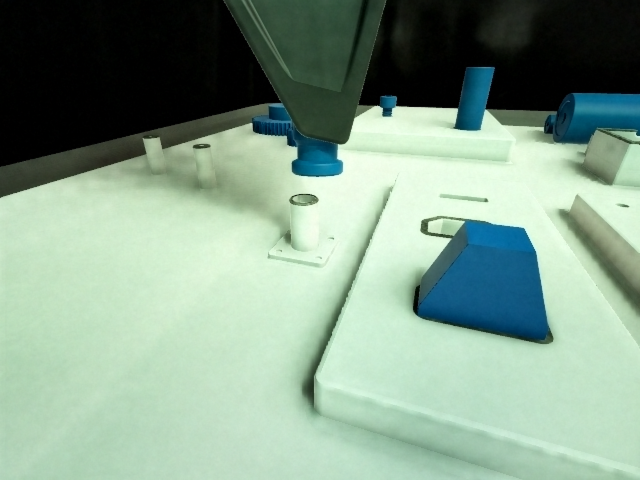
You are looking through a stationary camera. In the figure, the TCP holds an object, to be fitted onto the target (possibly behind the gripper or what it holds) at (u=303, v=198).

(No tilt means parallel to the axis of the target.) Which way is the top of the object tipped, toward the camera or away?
away
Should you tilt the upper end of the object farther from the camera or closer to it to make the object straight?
closer
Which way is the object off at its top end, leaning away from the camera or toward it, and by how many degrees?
Away from the camera, 8°
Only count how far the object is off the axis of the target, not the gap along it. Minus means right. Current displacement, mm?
-3.9 mm
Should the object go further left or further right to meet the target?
left
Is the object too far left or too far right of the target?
right
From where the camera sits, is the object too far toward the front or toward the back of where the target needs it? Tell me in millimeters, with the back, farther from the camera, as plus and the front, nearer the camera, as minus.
+2.2 mm
